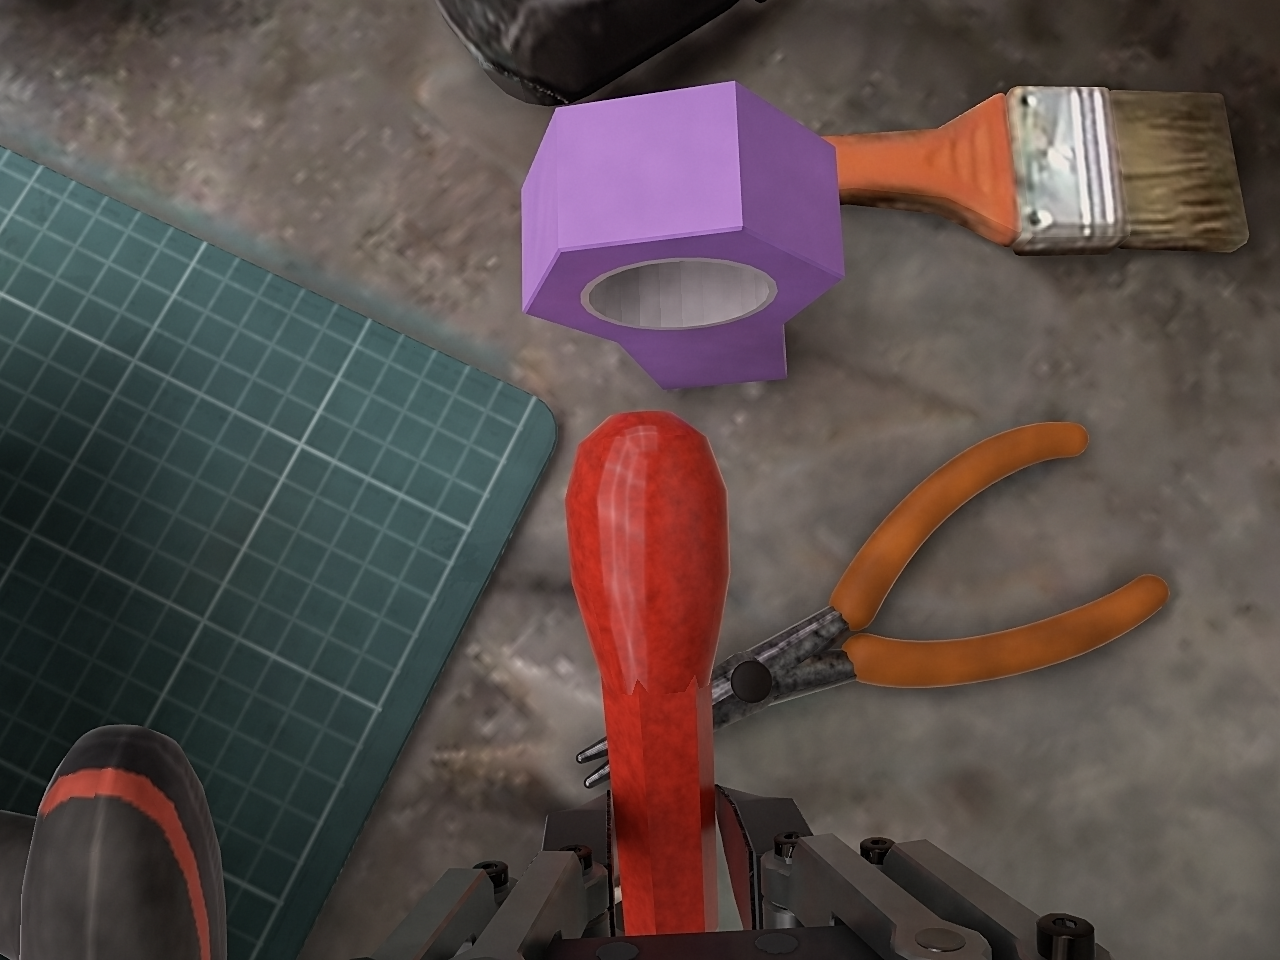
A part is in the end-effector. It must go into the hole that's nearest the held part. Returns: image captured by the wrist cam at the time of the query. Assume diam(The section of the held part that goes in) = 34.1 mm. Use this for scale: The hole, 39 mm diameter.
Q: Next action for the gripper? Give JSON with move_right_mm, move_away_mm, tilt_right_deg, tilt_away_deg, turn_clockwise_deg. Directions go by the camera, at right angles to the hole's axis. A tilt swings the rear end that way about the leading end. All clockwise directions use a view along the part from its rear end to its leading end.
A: {"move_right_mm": 9.0, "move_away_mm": -2.0, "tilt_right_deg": -2, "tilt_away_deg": -8, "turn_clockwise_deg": 0}
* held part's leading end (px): (640, 415)
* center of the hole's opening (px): (678, 297)
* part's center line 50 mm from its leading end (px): (655, 648)
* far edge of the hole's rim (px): (678, 327)
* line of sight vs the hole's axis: 69 deg
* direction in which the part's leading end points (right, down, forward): [-0.06, -1.00, 0.05]

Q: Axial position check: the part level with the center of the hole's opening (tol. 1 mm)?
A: no
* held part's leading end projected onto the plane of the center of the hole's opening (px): (637, 302)
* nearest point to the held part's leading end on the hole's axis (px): (683, 411)
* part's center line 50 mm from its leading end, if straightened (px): (648, 650)
